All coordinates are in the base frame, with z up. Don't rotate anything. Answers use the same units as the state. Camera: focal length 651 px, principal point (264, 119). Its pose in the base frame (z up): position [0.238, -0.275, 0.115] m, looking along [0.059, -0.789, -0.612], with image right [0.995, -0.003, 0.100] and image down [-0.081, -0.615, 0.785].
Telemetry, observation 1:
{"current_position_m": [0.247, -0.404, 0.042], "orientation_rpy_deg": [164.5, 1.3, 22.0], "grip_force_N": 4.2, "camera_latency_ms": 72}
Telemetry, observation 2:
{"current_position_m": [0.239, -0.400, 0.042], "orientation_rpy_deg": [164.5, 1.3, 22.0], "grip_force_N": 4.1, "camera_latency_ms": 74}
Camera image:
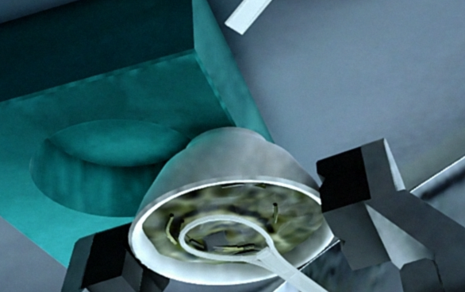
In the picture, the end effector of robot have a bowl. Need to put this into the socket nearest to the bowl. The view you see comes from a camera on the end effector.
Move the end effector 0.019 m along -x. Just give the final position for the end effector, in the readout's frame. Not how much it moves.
[0.220, -0.400, 0.042]
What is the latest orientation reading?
[164.5, 1.3, 22.0]
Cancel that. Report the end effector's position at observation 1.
[0.247, -0.404, 0.042]
